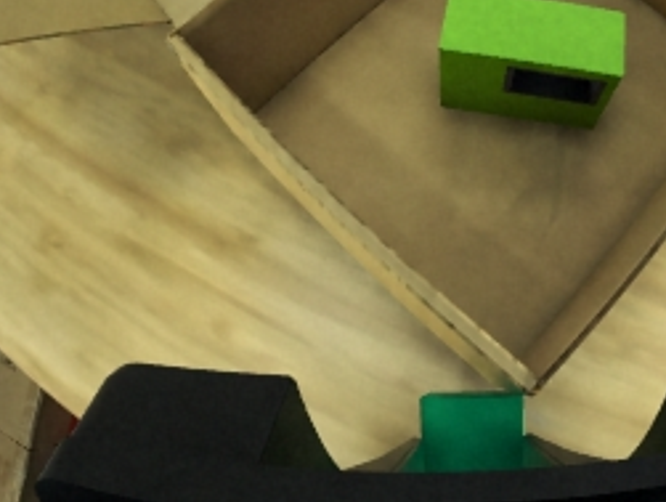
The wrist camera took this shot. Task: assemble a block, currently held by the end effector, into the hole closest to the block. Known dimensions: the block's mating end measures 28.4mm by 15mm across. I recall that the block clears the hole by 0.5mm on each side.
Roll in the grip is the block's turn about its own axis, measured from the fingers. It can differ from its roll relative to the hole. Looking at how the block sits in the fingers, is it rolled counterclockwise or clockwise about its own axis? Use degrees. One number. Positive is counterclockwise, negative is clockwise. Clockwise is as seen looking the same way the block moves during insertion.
8

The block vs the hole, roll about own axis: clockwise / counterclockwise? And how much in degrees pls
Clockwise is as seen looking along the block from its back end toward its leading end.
counterclockwise, 9°

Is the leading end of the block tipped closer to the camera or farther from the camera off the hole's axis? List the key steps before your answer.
If it were straight, the block would be seen about 92° from end-on
It's seen about 96° from end-on
Its back end leans 96 - 92 = 4° farther from the camera, so its leading end points closer to the camera
=> closer

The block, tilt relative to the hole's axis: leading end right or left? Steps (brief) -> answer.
Leading end at (473, 393)
20 mm back along its center line: (475, 460)
If it were straight, that would be at (463, 460)
The difference has a component of 11.4 px right
At about 3.5 px/mm, that's 11.4 / 3.5 = 3.3 mm
Its back end leans asin(3.3 / 20) = 9° that way, so its leading end points left
=> left

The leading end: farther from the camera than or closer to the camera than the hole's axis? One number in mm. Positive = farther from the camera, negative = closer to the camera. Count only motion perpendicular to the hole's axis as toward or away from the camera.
-7.7

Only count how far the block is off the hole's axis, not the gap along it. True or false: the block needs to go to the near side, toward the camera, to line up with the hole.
False

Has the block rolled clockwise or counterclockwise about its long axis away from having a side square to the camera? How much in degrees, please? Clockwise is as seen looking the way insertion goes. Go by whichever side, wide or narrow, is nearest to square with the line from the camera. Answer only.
counterclockwise, 7°
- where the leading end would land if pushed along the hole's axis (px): (516, 71)
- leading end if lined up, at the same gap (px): (518, 398)
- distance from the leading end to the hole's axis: 15.4 mm
